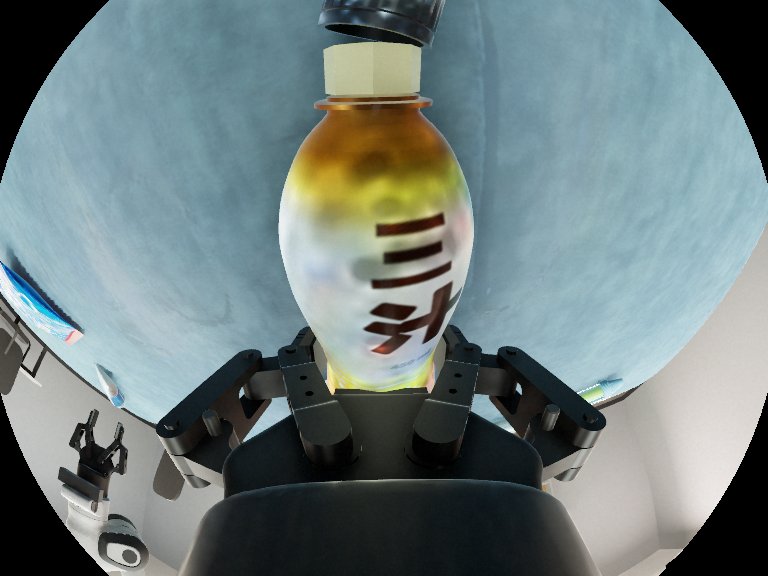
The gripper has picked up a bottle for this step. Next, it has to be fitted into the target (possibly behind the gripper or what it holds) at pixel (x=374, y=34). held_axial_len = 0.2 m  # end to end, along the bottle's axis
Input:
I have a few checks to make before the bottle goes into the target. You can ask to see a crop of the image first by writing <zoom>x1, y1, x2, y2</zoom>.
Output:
<zoom>160, 0, 540, 380</zoom>
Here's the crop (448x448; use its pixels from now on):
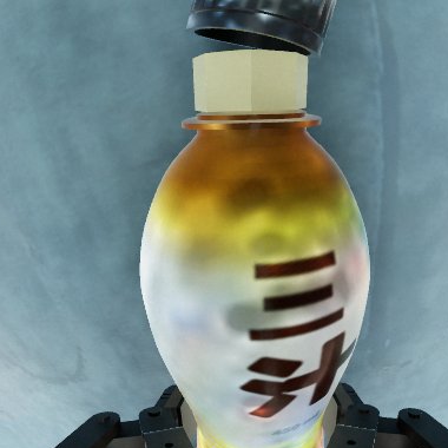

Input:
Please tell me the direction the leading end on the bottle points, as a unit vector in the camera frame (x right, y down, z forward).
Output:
[0.00, -0.71, -0.70]

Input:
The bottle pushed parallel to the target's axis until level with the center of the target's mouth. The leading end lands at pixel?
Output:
(254, 40)

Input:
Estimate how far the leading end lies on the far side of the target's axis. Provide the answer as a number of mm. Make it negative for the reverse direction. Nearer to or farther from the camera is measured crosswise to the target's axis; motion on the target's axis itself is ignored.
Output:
-2.3

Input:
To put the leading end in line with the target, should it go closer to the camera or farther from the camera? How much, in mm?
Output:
2.3 mm farther

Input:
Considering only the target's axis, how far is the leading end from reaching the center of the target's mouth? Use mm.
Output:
3.8 mm

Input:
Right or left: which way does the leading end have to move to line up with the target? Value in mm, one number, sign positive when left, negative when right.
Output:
0.2

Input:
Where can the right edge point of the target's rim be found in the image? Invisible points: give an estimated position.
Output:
(310, 55)

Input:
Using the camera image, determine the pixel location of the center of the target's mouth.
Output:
(253, 41)

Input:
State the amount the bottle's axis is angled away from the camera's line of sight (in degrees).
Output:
84

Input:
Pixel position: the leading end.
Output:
(250, 54)

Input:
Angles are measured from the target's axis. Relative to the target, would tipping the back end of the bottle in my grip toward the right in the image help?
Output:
No

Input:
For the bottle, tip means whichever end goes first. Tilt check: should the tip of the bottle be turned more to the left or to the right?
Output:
right
